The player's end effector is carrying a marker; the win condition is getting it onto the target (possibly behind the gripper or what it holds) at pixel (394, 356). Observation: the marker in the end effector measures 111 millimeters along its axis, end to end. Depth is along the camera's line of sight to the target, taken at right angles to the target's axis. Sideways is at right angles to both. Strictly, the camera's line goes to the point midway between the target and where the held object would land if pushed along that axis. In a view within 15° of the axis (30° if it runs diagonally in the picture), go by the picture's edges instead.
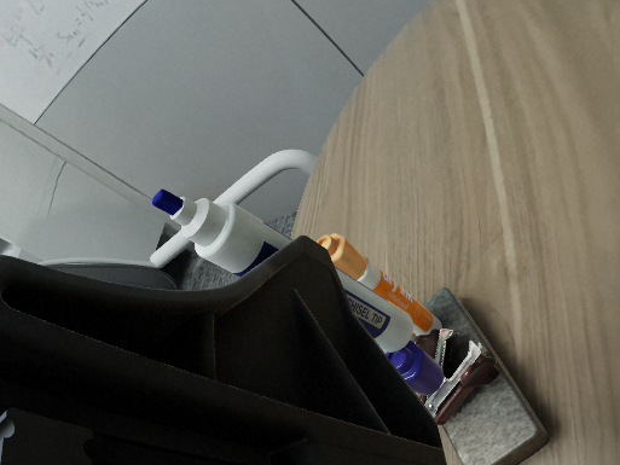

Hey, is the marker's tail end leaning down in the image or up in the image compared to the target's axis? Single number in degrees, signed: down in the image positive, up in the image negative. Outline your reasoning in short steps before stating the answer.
Leading end at (394, 331)
50 mm back along its center line: (312, 283)
If it were straight, that would be at (316, 275)
The difference has a component of 9.3 px down in the image
At about 3.05 px/mm, that's 9.3 / 3.05 = 3.0 mm
Its tail end leans asin(3.0 / 50) = 3° that way, so its leading end points up in the image
Answer: 3
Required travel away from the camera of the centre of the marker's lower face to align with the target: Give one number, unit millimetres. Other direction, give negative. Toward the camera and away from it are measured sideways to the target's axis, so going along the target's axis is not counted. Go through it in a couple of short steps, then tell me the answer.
Leading end at (394, 331), target at (394, 356)
Gap along the axis ≈ 3.6 mm
Pushed straight on, it lands at (399, 334)
Its miss has a component of 8.7 px farther from the camera
Scale that way ≈ 1.96 px/mm
Offset = 8.7 / 1.96 = 4.4 mm
Answer: -4.4
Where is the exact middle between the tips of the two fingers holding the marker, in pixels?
(288, 259)
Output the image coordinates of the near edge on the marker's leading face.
(409, 341)
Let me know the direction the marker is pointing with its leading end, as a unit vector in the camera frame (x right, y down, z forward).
[0.66, 0.33, 0.67]
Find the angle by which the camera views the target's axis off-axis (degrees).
37
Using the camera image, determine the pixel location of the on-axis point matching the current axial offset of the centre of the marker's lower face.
(390, 353)
